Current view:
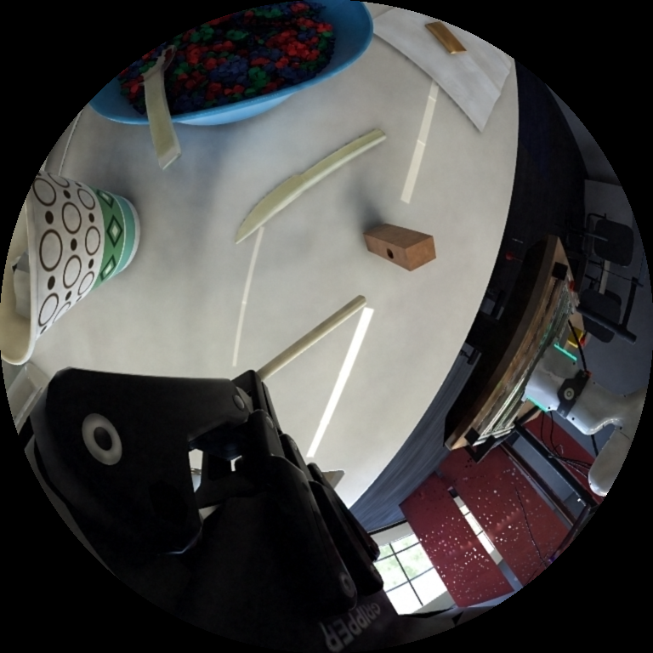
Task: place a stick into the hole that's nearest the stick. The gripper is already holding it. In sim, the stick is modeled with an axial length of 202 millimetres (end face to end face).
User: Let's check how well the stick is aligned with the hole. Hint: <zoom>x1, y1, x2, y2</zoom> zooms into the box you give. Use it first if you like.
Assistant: <zoom>320, 230, 450, 360</zoom>
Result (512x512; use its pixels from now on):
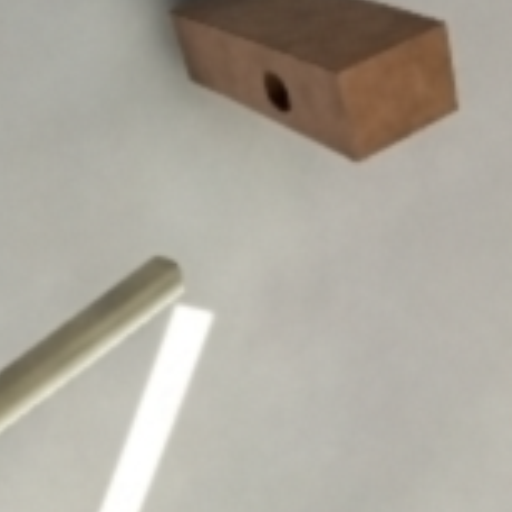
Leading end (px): [171, 271]
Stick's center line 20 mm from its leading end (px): [78, 342]
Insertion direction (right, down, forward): [0.87, -0.48, 0.06]
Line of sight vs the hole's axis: 64 degrees
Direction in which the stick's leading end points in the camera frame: [0.75, -0.57, 0.32]
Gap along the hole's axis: 3.23 cm
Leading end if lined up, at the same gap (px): [114, 173]
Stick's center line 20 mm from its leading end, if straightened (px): [60, 332]

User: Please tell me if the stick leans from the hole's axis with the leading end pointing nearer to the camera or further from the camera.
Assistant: Further

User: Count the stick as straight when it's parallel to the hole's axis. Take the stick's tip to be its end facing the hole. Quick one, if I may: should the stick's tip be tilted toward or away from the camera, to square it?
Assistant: Toward

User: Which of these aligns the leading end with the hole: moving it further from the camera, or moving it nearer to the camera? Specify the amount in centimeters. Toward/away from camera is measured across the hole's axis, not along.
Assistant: 0.29 cm further

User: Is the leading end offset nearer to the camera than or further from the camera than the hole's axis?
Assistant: Nearer
